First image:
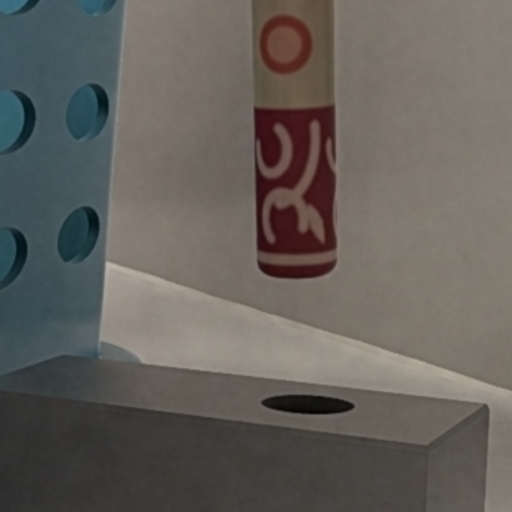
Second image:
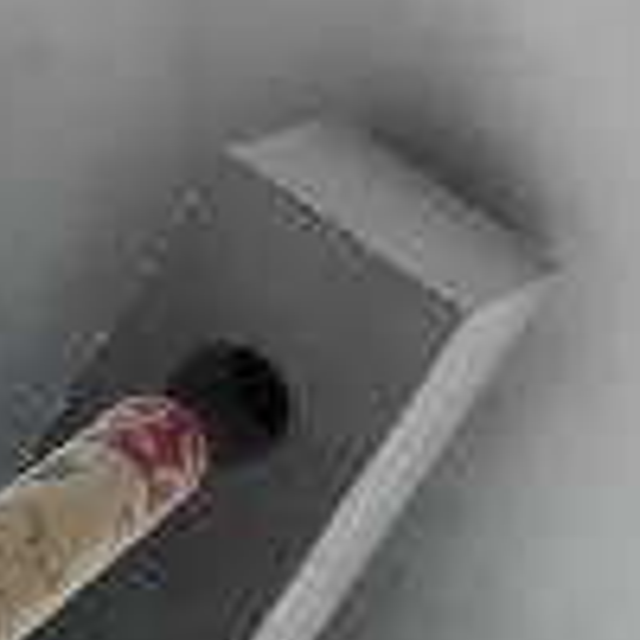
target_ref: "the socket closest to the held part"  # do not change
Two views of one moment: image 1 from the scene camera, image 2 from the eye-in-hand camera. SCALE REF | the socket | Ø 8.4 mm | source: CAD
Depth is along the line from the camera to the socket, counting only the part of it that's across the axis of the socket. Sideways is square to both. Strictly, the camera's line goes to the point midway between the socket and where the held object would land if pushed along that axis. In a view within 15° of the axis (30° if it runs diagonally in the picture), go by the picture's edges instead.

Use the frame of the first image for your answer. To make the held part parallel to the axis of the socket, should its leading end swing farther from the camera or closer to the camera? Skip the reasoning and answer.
closer
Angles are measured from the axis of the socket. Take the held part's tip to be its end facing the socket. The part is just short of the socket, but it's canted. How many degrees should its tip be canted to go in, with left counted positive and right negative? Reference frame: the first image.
+3°
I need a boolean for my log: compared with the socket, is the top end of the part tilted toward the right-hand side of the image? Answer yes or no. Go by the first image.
no
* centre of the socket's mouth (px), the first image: (307, 404)
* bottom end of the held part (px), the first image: (297, 274)
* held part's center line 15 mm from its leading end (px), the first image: (294, 110)
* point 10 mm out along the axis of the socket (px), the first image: (311, 296)
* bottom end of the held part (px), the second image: (155, 447)
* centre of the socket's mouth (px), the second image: (226, 406)
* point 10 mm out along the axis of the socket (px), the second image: (183, 427)
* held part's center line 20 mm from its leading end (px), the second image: (71, 515)
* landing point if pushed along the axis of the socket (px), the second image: (207, 421)
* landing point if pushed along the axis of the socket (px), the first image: (292, 401)
